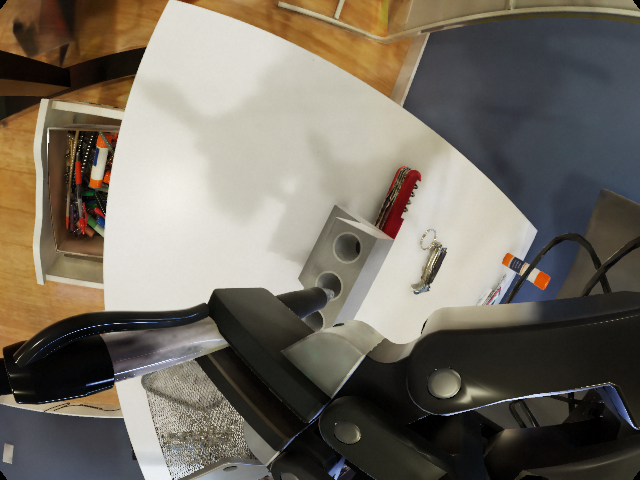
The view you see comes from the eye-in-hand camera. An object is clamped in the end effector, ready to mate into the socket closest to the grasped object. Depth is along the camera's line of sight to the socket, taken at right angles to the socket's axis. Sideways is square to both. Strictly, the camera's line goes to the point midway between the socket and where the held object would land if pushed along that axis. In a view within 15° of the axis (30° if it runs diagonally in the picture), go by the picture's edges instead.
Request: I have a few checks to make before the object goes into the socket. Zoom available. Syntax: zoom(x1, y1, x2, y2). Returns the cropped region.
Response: zoom(270, 250, 370, 350)
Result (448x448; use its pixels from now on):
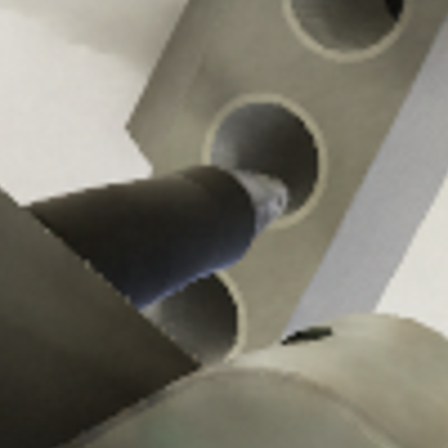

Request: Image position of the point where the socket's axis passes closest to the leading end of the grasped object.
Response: (261, 162)

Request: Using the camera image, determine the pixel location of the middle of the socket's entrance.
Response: (263, 161)

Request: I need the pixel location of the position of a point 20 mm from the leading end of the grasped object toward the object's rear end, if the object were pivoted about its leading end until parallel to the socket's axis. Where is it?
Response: (190, 224)

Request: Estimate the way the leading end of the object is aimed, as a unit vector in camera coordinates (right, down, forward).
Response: [0.38, 0.06, 0.92]

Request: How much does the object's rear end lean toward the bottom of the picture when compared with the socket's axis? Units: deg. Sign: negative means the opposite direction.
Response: 0

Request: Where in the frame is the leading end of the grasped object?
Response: (271, 195)

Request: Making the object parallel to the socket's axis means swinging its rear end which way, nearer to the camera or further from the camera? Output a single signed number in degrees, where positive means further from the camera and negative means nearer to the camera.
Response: 5

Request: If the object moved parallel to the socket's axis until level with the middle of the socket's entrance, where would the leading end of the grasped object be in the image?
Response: (273, 194)

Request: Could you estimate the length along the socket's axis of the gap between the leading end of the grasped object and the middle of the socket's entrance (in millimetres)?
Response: 0.6

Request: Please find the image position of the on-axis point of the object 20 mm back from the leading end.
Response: (204, 218)
